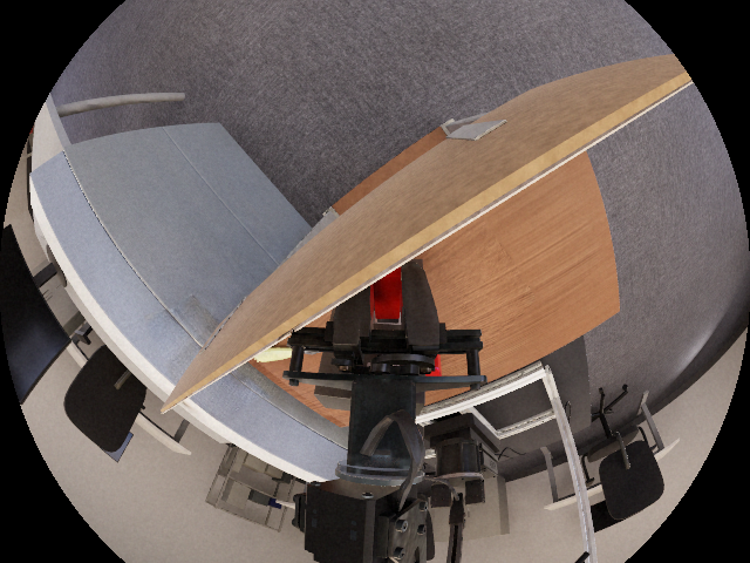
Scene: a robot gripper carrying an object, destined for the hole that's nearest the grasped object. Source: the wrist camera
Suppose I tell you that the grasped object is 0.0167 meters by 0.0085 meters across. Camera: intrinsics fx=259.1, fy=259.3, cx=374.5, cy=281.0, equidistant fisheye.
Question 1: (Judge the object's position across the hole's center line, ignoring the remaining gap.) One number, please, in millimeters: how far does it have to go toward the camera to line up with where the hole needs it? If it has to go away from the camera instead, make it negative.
-4.2 mm

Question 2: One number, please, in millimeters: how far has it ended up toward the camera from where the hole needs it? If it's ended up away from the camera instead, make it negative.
+4.2 mm

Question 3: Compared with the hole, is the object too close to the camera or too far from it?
Too close

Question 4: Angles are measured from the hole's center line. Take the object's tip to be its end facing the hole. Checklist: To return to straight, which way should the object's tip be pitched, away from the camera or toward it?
The tip should be pitched 4.9° toward the camera.

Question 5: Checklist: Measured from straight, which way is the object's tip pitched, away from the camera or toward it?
The tip is pitched 4.9° away from the camera.

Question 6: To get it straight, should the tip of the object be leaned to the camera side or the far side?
Lean it 4.9° to the camera side.
